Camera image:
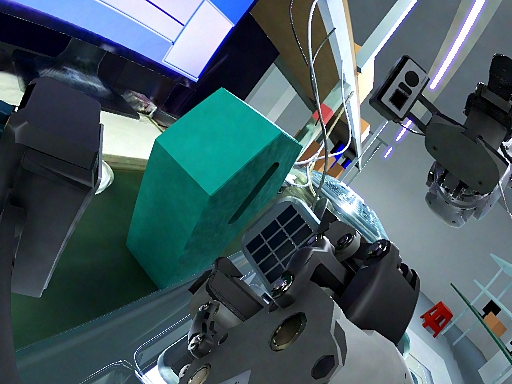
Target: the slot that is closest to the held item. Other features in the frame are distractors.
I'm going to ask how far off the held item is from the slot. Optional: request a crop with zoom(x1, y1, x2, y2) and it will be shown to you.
zoom(160, 150, 320, 310)
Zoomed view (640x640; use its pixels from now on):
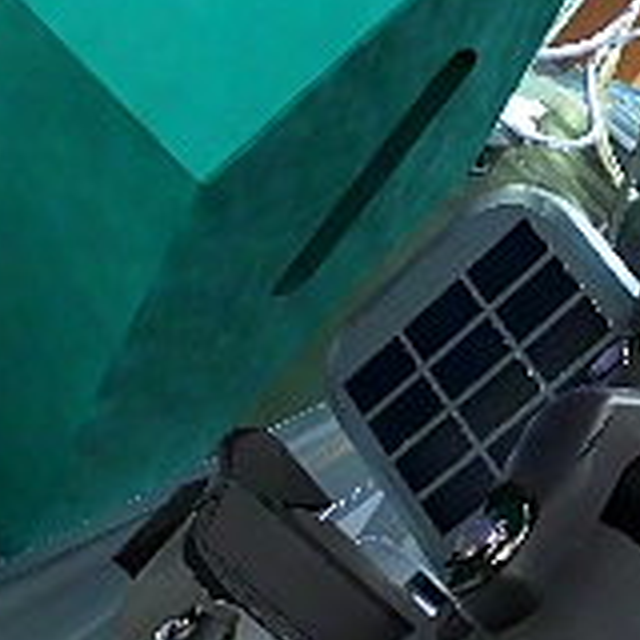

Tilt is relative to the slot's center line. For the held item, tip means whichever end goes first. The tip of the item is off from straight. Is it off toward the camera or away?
away

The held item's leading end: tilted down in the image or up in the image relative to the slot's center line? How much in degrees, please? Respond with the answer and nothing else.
Up, 10 degrees

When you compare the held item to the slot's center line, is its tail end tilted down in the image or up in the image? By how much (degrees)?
Down, 10 degrees

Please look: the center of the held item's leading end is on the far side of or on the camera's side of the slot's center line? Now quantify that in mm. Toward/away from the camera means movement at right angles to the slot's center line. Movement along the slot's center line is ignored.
Unclear from this view: somewhere between 0.0 mm and 10.0 mm to the far side. I'd look again from closer, or from another side.

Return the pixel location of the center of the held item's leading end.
[417, 264]

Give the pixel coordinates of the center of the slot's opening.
[373, 177]

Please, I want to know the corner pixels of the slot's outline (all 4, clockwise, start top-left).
[457, 46], [484, 54], [300, 290], [263, 300]

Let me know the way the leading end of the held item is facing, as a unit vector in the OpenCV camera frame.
[-0.52, -0.71, 0.48]

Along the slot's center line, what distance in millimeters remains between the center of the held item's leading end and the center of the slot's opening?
14.7 mm

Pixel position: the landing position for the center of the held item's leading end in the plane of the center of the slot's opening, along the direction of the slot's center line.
[356, 207]

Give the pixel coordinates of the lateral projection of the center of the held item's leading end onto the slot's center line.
[436, 235]
